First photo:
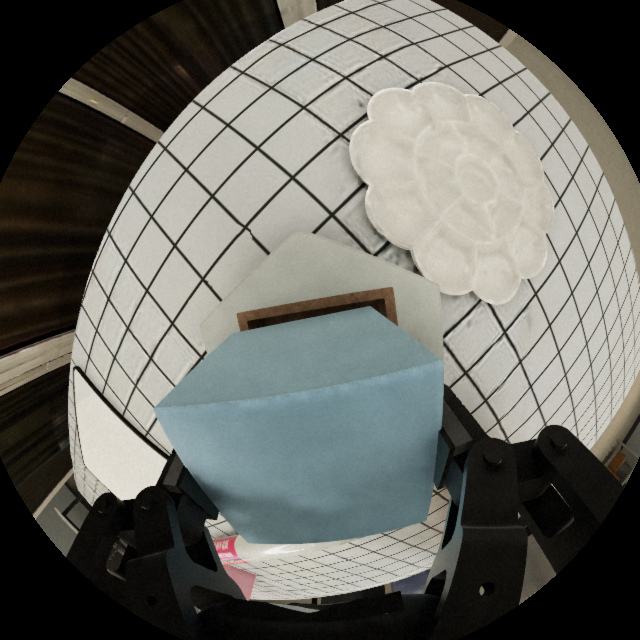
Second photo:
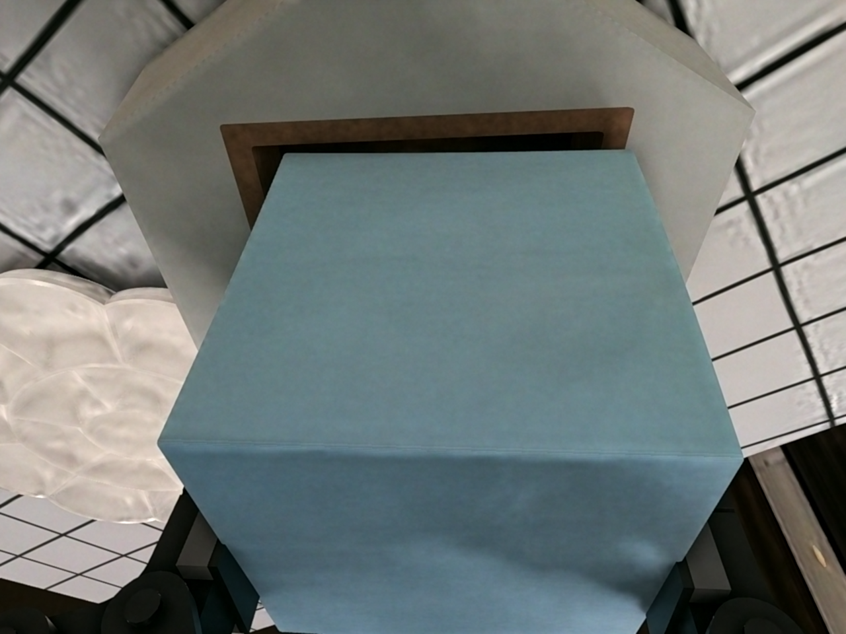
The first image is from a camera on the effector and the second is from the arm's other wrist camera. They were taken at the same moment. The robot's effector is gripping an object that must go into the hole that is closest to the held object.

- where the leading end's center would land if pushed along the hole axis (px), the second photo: [454, 264]
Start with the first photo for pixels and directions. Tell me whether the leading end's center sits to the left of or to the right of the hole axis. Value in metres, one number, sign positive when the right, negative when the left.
-0.0053
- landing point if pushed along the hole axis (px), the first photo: [314, 378]
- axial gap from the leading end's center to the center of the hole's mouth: 0.0057 m
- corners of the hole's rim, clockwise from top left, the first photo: [246, 321], [384, 298], [395, 418], [277, 432]
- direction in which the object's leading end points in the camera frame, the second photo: [0.07, -0.71, 0.71]
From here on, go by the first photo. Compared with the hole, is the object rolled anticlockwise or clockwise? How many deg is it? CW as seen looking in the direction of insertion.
0.8° anticlockwise
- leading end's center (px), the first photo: [314, 383]
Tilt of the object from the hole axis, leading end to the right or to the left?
left
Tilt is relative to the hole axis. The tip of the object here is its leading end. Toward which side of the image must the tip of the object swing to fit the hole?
Right
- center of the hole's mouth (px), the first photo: [325, 375]
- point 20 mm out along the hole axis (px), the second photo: [434, 326]
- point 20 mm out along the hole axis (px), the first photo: [323, 392]
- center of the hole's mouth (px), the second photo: [430, 268]
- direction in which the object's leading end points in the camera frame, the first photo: [-0.03, -0.22, 0.97]
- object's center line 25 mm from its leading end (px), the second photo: [452, 355]
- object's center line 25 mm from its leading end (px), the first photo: [314, 409]
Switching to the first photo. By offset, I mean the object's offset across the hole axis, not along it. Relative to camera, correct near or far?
Near
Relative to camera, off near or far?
Far
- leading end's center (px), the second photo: [455, 279]
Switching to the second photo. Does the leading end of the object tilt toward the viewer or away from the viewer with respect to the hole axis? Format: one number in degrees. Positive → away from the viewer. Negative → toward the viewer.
2.3
